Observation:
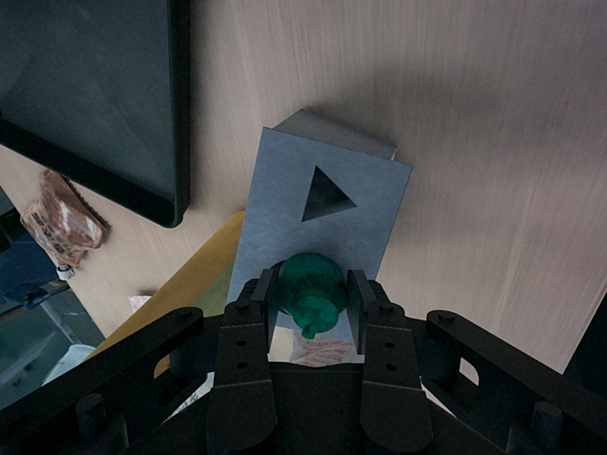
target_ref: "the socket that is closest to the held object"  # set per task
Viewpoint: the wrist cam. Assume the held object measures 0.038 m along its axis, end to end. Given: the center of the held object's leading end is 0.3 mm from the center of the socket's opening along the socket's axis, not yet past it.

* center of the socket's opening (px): (300, 288)
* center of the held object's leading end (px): (312, 278)
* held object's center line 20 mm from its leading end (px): (313, 296)
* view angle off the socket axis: 25.9°
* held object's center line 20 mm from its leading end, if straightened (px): (313, 296)
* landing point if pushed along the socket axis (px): (312, 278)

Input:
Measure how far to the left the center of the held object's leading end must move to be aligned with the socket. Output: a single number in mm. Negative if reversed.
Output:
6.5

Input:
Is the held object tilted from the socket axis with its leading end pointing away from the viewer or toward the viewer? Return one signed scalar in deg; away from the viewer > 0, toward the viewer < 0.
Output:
-0.8

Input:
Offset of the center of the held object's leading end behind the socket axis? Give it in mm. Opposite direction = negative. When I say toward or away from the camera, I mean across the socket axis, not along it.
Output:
-5.9

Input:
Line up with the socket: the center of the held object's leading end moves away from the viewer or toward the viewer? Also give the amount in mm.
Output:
away, 5.9 mm
